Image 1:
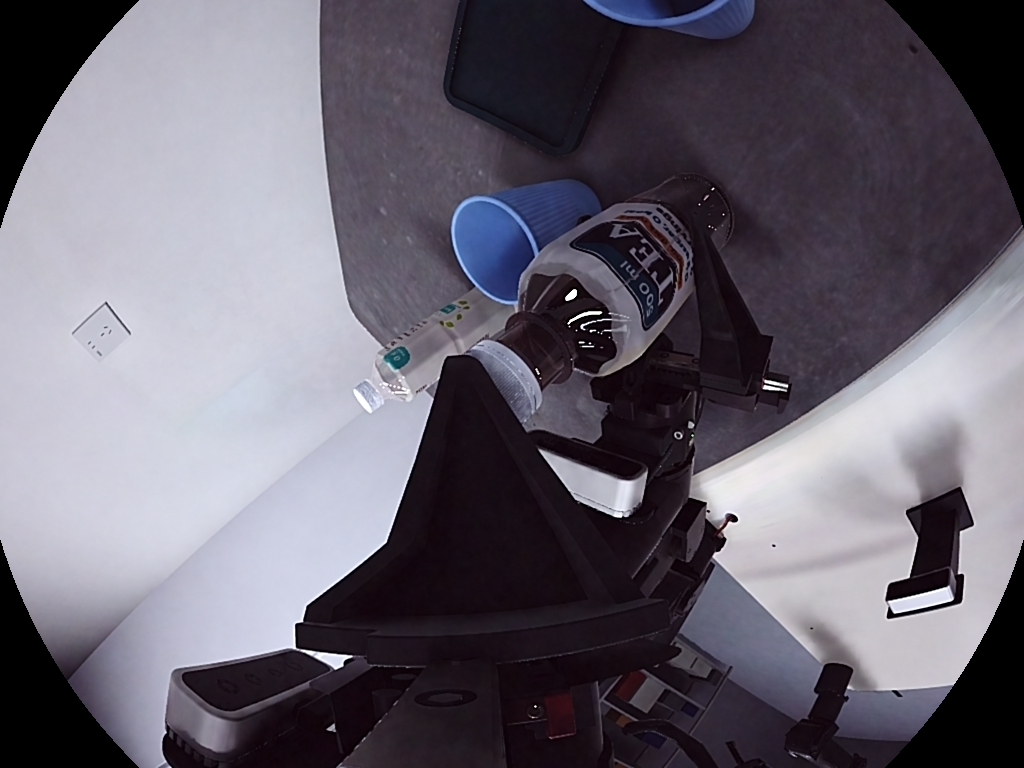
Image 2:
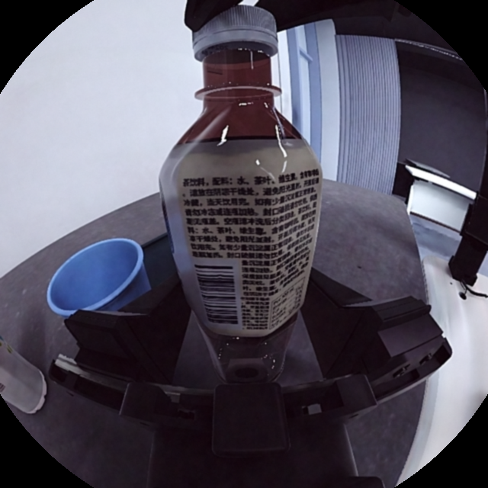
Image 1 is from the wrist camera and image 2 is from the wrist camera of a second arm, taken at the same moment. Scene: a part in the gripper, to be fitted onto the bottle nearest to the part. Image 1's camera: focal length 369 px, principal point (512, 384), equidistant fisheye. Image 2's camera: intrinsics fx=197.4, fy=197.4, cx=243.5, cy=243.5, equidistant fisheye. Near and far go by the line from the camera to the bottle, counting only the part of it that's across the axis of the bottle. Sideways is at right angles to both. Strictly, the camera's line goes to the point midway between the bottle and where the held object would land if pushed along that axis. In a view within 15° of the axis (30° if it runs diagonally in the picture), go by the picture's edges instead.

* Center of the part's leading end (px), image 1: (508, 375)
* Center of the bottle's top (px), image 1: (513, 370)
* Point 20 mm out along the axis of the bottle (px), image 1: (473, 406)
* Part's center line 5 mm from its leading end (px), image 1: (498, 384)
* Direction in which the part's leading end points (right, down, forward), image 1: [0.66, -0.62, 0.43]
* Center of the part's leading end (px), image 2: (236, 53)
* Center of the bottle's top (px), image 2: (236, 60)
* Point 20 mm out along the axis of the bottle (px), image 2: (234, 19)
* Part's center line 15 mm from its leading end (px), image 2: (233, 22)
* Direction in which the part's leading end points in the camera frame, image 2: [0.07, 0.81, 0.59]
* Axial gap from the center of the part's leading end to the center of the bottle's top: 3 mm
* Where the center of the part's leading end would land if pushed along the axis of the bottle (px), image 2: (236, 60)
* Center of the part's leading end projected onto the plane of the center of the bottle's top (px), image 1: (513, 371)
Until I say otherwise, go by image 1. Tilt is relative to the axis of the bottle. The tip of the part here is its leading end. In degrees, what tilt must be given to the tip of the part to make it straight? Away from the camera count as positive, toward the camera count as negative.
+4°
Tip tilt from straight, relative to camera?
4° toward the camera.
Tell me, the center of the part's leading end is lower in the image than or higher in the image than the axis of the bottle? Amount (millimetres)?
0 mm
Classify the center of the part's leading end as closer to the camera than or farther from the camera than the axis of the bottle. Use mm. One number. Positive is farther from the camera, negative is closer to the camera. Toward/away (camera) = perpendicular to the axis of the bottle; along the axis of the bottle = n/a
0
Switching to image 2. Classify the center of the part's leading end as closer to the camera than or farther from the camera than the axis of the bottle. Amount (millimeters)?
0 mm
